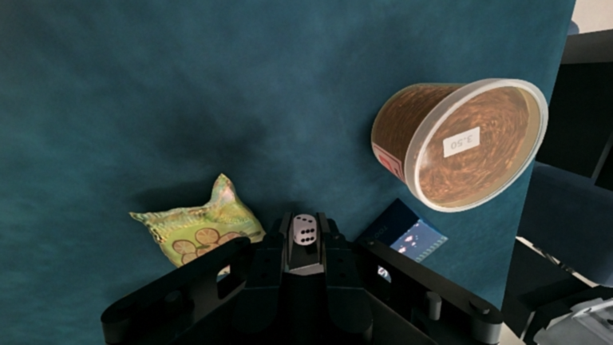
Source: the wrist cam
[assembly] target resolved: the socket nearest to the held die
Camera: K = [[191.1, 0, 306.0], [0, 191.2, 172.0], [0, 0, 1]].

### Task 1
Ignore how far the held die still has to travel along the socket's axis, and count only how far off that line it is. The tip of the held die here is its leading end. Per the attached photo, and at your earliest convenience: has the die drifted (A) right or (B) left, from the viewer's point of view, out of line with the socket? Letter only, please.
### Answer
B

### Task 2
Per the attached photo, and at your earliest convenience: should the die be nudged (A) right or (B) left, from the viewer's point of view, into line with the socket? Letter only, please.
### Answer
A

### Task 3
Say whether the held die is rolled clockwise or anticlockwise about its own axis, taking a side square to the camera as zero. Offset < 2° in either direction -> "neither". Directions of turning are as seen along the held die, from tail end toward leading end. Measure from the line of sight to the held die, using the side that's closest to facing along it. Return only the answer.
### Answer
anticlockwise

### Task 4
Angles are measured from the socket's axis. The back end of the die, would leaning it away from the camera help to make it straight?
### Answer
No

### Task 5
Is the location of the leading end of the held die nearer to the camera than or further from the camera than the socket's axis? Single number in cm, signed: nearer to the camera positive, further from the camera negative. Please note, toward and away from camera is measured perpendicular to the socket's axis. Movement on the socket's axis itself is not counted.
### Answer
+0.38

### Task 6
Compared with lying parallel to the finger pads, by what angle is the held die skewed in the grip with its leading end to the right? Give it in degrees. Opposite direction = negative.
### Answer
0

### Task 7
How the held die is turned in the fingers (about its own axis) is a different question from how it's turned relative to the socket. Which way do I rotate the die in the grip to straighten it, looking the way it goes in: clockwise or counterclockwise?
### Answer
clockwise

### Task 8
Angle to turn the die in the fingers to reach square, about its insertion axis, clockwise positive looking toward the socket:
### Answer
+18°

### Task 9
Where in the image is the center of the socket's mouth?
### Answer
[314, 244]

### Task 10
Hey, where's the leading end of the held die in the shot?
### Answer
[304, 238]

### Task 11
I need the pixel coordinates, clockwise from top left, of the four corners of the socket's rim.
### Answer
[301, 238], [320, 234], [328, 250], [307, 255]

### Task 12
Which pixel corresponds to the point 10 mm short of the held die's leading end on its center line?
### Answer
[304, 227]

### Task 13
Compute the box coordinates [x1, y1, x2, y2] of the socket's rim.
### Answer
[301, 234, 328, 255]

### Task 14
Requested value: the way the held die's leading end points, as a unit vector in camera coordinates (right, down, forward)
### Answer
[-0.01, 0.95, 0.30]

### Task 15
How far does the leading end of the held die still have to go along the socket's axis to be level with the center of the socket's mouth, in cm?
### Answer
1.04 cm

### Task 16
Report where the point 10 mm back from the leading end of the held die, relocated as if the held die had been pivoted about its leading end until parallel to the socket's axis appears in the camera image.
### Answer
[304, 229]

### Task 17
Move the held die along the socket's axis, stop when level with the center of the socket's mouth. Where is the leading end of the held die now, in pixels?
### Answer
[304, 247]

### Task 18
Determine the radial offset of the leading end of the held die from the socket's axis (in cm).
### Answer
0.96 cm
